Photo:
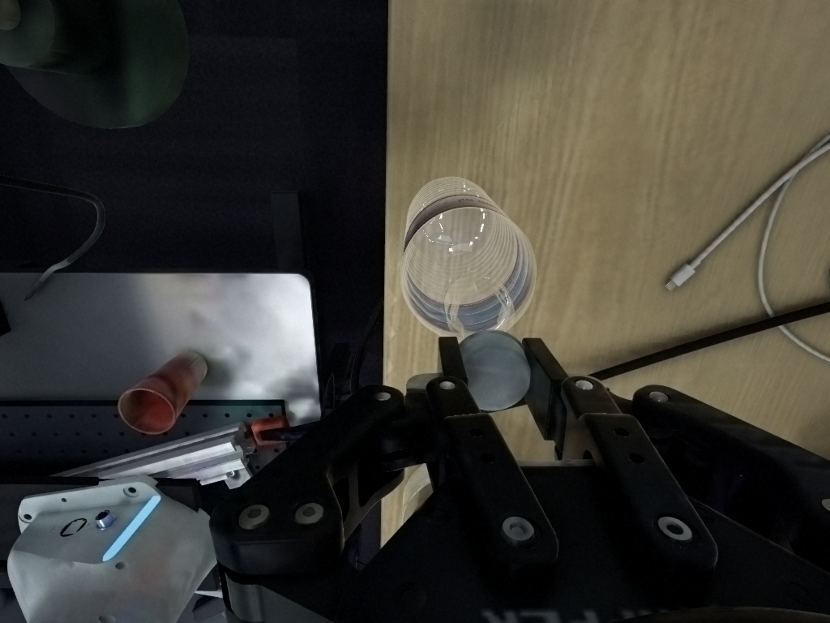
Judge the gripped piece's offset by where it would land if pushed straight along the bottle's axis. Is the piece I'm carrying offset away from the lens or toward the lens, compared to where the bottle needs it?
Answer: It's offset away from the lens.
